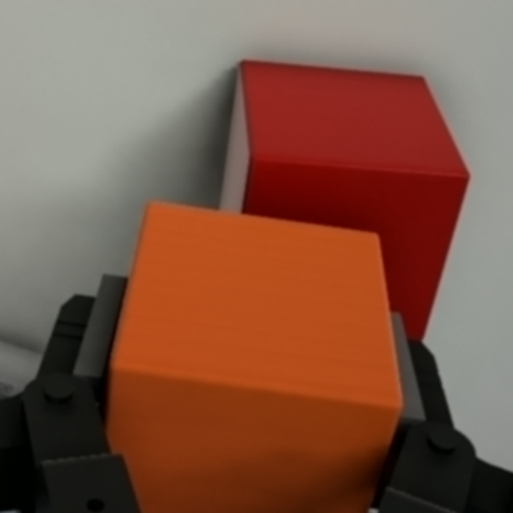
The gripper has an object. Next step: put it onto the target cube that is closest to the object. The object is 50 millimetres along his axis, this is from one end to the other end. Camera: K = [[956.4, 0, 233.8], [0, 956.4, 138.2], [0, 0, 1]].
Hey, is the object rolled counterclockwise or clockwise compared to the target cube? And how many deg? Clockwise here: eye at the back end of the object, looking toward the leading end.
1° clockwise

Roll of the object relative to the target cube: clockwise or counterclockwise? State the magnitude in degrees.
1° clockwise

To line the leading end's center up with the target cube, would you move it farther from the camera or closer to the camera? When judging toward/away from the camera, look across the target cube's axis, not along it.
Closer

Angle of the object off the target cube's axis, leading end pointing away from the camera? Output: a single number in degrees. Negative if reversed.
+1

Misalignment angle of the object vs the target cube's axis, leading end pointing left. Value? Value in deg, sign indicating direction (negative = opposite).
-5

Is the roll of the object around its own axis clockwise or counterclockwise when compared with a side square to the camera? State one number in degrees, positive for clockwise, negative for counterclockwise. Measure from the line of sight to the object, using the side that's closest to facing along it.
+6
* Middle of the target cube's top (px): (343, 256)
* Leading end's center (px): (246, 304)
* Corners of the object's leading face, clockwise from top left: (146, 197), (379, 231), (334, 399), (126, 370)
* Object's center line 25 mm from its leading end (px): (241, 384)
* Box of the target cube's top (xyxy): [224, 156, 473, 343]
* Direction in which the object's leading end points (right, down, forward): [0.05, -0.50, 0.87]
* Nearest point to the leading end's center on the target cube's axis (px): (349, 283)
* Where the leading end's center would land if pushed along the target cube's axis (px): (243, 276)
